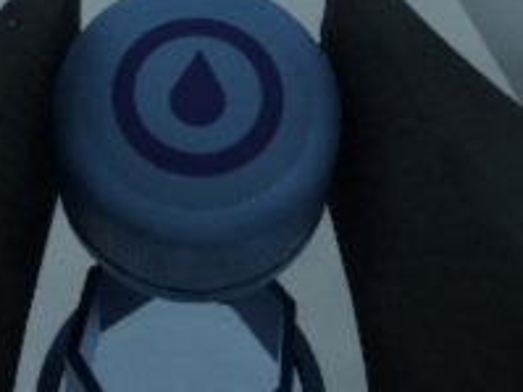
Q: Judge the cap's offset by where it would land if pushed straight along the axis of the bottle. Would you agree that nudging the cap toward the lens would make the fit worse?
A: No
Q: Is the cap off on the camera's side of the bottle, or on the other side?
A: the other side
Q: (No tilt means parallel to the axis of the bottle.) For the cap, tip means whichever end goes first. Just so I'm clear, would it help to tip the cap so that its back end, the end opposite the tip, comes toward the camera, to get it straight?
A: No
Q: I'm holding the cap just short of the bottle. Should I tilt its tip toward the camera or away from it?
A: Toward the camera.
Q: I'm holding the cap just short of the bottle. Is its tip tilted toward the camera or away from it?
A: Away from the camera.
